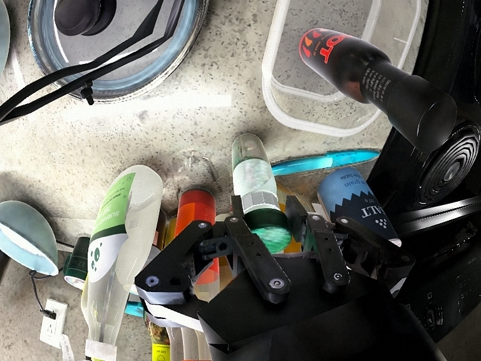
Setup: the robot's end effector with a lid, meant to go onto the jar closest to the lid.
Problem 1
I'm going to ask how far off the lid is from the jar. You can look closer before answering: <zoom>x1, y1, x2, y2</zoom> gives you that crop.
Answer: <zoom>220, 160, 320, 260</zoom>
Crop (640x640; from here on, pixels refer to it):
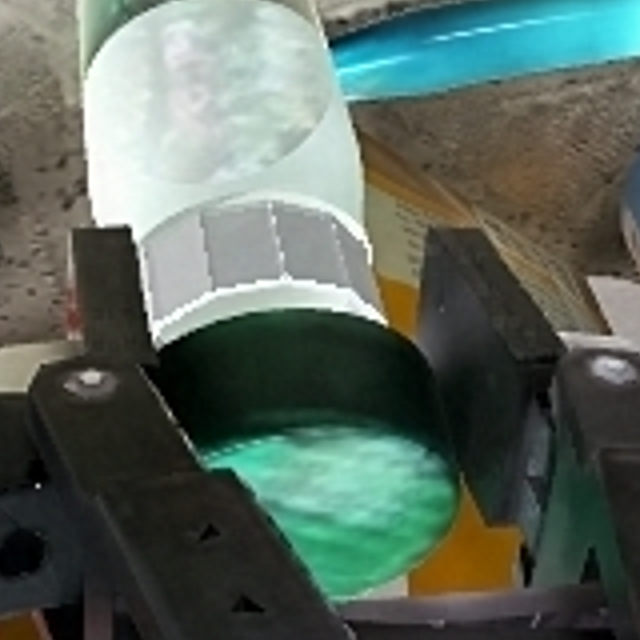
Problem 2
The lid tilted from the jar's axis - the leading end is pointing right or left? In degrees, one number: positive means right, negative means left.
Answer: 1
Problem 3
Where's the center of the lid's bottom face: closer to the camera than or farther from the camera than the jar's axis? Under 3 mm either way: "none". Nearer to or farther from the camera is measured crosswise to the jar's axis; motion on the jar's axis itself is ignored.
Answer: closer
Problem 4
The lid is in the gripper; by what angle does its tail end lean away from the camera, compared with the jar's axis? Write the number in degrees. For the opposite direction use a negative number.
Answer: -3
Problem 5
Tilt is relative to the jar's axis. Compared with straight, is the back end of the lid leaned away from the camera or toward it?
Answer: Toward the camera
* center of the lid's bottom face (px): (274, 415)
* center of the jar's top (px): (260, 364)
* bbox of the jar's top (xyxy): [128, 278, 388, 438]
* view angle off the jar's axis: 54°
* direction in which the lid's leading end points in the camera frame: [-0.07, -0.65, 0.76]
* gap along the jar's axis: 13.9 mm
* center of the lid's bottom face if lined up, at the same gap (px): (276, 448)
